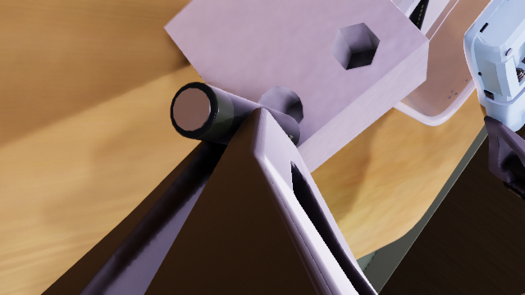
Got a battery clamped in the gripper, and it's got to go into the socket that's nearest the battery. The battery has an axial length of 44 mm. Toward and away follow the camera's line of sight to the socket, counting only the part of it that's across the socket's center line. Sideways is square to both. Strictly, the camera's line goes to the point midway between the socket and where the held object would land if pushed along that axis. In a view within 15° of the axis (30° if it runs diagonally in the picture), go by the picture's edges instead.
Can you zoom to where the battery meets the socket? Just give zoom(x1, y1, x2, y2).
zoom(210, 70, 400, 260)
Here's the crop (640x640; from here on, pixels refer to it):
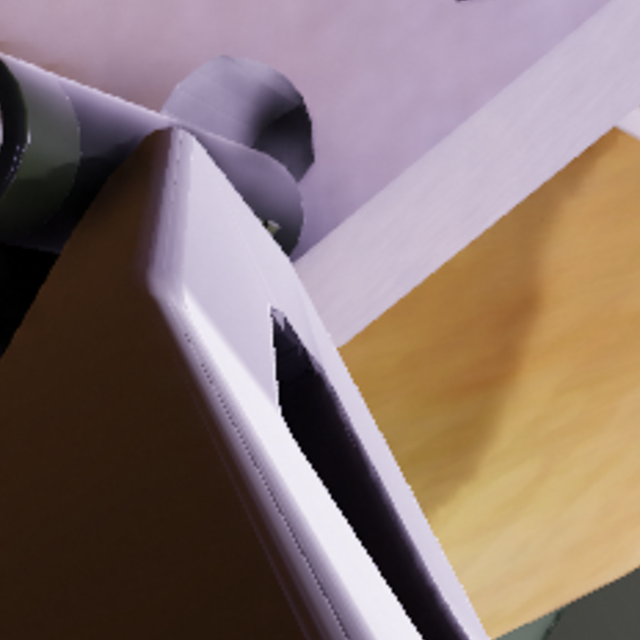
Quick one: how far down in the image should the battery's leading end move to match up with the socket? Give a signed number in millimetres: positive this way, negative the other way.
-5.4
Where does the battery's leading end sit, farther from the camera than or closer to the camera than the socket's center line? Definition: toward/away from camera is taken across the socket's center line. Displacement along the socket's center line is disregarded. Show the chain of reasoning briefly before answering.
Leading end at (250, 219), socket at (233, 138)
Gap along the axis ≈ 1.6 mm
Pushed straight in, it lands at (255, 220)
Its miss has a component of 51.3 px closer to the camera
Scale that way ≈ 12.1 px/mm
Offset = 51.3 / 12.1 = 4.2 mm
Answer: closer
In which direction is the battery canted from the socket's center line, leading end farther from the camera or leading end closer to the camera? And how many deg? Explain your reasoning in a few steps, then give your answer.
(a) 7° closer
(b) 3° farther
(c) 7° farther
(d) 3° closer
If it were straight, the battery would be seen about 16° from end-on
It's seen about 23° from end-on
Its back end leans 23 - 16 = 7° farther from the camera, so its leading end points closer to the camera
Answer: a
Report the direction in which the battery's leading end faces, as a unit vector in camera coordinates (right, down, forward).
[0.42, 0.08, 0.90]
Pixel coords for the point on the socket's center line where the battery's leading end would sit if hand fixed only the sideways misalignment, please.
(228, 135)
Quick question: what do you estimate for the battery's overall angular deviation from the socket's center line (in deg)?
7
